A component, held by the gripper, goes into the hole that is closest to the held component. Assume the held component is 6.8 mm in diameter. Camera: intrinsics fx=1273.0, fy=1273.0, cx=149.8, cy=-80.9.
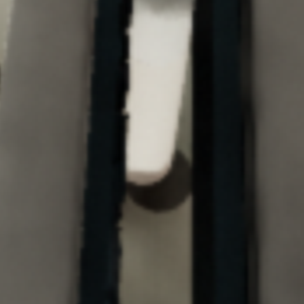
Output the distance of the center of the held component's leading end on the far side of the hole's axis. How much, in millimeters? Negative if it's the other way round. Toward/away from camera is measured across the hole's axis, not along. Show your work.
Leading end at [142, 159], hole at [158, 177]
Gap along the axis ≈ 3.5 mm
Pushed straight in, it lands at [139, 170]
Its miss has a component of 0.4 px to the far side
Scale that way ≈ 7.85 px/mm
Offset = 0.4 / 7.85 = 0.1 mm
Answer: 0.1
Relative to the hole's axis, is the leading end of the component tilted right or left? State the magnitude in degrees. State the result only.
Right, 5 degrees
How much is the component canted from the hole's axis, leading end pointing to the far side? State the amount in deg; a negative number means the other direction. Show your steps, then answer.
Leading end at [142, 159]
20 mm back along its center line: [152, 69]
If it were straight, that would be at [163, 85]
The difference has a component of 12.5 px to the far side
At about 8.58 px/mm, that's 12.5 / 8.58 = 1.5 mm
Its tail end leans asin(1.5 / 20) = 4° that way, so its leading end points to the near side
Answer: -4
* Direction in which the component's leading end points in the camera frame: [-0.06, 0.62, 0.78]
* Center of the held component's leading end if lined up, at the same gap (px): [161, 165]
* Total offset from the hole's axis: 2.3 mm
